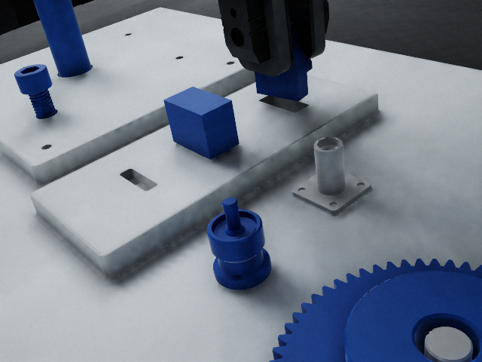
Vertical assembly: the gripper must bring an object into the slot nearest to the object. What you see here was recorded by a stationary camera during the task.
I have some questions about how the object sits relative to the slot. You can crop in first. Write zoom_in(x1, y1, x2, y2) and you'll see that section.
zoom_in(240, 50, 340, 150)
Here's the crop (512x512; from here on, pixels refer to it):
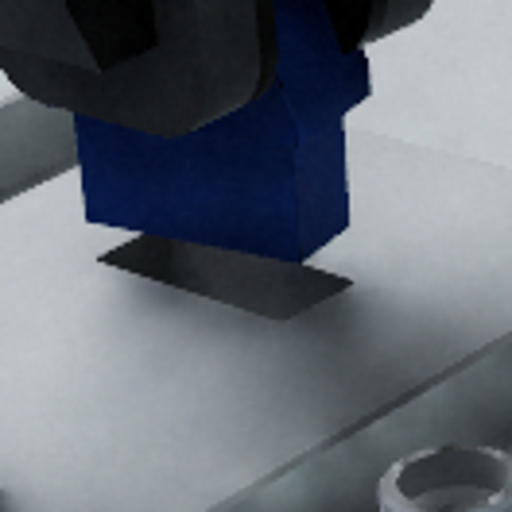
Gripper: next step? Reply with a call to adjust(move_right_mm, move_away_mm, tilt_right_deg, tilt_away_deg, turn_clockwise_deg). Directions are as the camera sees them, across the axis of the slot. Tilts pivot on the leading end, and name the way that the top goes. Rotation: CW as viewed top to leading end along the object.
adjust(0.1, 0.2, -1, 1, 10)
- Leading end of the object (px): (216, 223)
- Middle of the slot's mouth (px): (222, 268)
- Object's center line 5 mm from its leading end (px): (210, 159)
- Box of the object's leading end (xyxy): [84, 185, 351, 264]
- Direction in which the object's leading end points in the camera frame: [0.12, 0.83, 0.54]
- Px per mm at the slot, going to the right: 13.9
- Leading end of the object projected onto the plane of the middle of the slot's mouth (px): (221, 270)
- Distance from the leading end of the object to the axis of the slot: 0.2 mm
